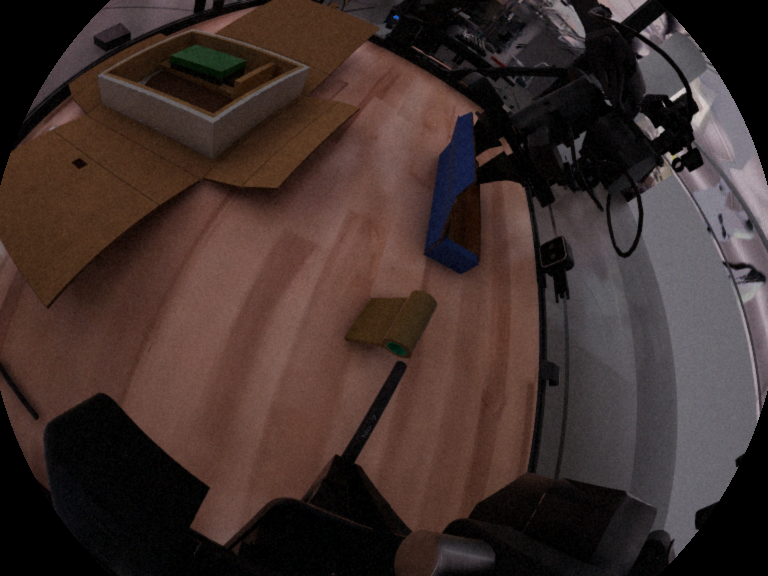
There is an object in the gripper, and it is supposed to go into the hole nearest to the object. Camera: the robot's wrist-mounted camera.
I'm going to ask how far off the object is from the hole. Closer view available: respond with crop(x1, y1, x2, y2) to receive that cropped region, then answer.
crop(350, 310, 450, 410)
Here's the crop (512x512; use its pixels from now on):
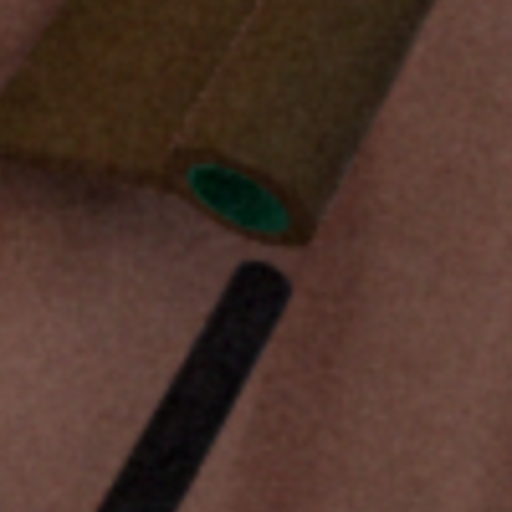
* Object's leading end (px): [271, 266]
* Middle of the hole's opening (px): [237, 199]
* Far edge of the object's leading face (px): [266, 274]
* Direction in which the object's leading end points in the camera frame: [0.47, -0.74, 0.48]
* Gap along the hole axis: 8 mm
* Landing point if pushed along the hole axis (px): [303, 208]
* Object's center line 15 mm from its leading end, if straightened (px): [209, 379]
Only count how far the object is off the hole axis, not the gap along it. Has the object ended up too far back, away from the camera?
No
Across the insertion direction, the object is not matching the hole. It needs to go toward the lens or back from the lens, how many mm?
Back from the lens, 7 mm.
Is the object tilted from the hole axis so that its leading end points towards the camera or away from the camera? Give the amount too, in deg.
4 degrees towards
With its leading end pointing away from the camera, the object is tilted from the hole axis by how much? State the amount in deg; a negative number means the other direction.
-4
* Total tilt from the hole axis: 5 degrees
